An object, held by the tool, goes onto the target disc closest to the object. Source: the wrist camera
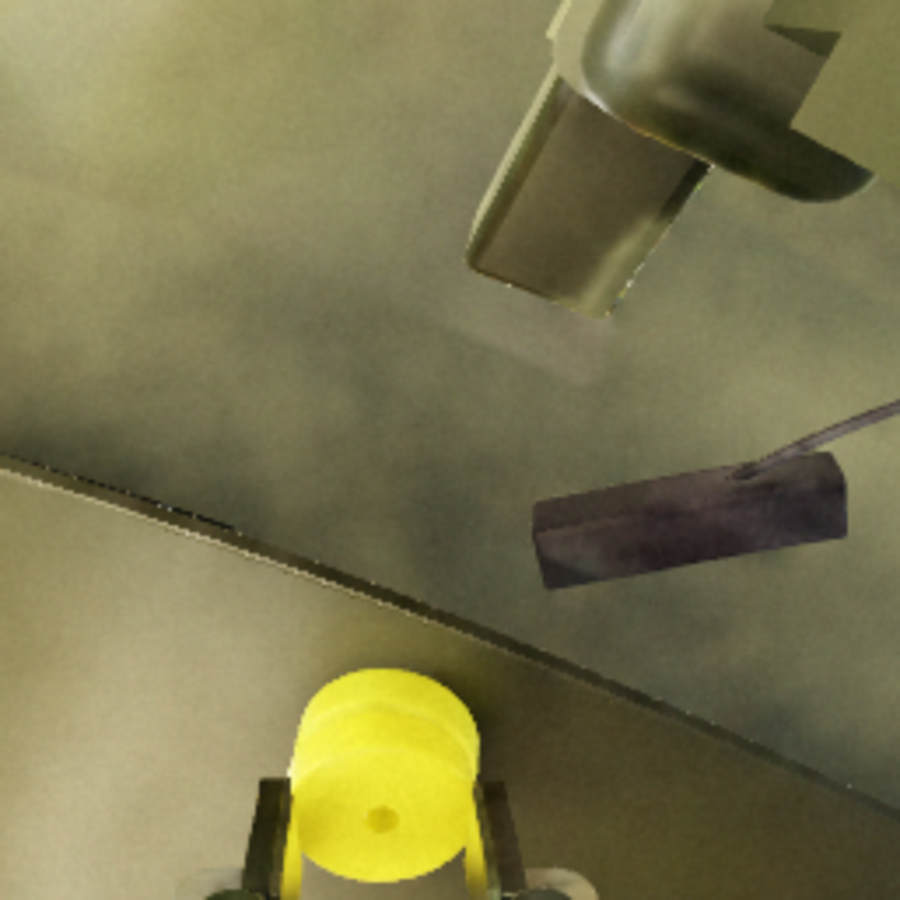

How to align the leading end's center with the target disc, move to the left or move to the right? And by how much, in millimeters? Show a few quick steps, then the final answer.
Leading end at (380, 780), target disc at (384, 773)
Gap along the axis ≈ 2.4 mm
Pushed straight on, it lands at (382, 772)
Its miss has a component of 2.3 px to the left
Scale that way ≈ 5.09 px/mm
Offset = 2.3 / 5.09 = 0.5 mm
Final answer: 0.5 mm right

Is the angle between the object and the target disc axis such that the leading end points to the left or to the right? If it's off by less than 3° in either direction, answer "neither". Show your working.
Leading end at (380, 780)
10 mm back along its center line: (381, 816)
If it were straight, that would be at (375, 817)
The difference has a component of 6.2 px to the right
At about 5.32 px/mm, that's 6.2 / 5.32 = 1.2 mm
Its rear end leans asin(1.2 / 10) = 7° that way, so its leading end points to the left
Final answer: left
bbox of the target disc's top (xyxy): [293, 702, 475, 835]
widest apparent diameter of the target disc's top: 183 px
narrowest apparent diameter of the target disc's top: 133 px
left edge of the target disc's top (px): (293, 760)
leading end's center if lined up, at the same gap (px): (383, 781)
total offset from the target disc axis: 0.5 mm
